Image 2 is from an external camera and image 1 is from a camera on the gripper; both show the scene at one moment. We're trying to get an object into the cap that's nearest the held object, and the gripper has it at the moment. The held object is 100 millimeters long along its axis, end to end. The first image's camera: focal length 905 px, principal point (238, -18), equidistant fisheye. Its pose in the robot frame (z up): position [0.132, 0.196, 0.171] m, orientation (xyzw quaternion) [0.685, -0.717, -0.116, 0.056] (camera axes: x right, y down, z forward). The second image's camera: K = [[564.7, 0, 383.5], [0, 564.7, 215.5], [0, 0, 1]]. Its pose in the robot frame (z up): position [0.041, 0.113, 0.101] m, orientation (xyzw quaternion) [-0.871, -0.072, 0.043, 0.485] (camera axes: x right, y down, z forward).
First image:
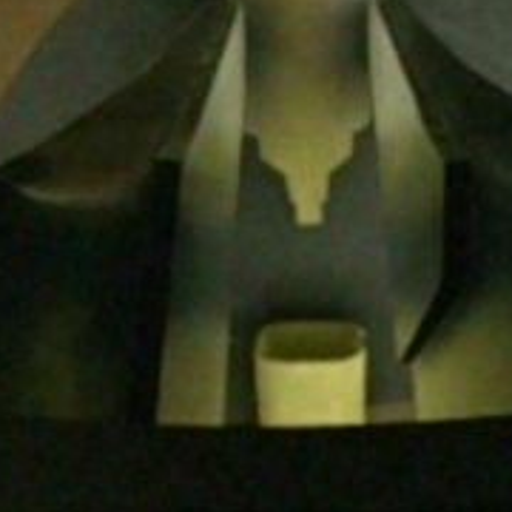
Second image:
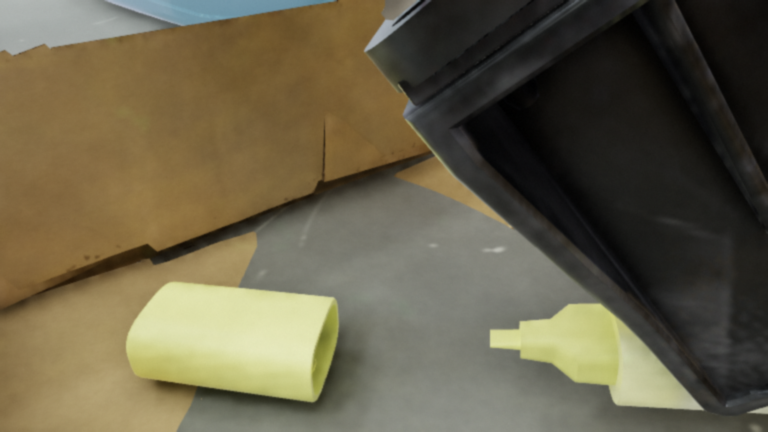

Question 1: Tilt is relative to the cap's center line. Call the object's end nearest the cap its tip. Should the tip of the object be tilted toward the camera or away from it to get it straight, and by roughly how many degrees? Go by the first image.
Toward the camera, 5°
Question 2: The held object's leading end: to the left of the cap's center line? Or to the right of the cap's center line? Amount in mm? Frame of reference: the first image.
right, 0.5 mm
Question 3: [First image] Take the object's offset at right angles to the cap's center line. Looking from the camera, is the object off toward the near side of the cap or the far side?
Near side
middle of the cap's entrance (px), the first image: (310, 341)
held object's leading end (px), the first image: (309, 221)
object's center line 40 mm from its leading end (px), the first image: (300, 27)
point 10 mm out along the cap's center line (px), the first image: (309, 303)
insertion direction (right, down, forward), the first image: [0.06, 0.97, 0.24]
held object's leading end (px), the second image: (489, 338)
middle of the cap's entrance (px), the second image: (325, 347)
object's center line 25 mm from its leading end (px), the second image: (620, 343)
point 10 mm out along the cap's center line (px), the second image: (370, 353)
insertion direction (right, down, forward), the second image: [-0.99, -0.08, 0.14]
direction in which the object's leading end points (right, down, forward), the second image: [-0.98, 0.00, 0.19]
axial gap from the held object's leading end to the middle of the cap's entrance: 35.2 mm
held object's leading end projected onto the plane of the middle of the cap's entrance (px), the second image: (322, 319)
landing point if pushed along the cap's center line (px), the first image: (312, 366)
